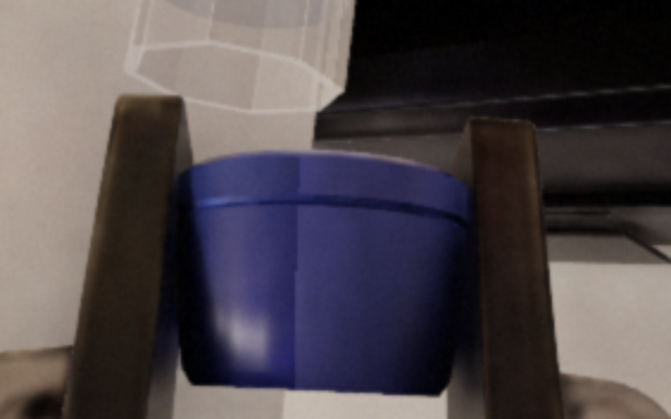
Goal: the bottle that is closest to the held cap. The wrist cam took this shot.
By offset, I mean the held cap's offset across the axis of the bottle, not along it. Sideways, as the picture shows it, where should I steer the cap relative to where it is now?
Further left
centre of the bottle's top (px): (232, 81)
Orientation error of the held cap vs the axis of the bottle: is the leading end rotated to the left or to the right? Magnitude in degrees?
left, 4.8°
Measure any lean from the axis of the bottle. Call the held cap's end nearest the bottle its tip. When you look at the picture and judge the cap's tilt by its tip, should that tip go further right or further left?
The tip should go further right.
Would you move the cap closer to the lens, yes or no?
No
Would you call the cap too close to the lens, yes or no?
Yes
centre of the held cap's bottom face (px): (322, 181)
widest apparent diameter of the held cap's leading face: 291 px
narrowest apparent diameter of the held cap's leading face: 61 px
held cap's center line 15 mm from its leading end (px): (316, 324)
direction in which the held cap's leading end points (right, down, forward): [0.05, -0.94, 0.34]
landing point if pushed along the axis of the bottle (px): (333, 85)
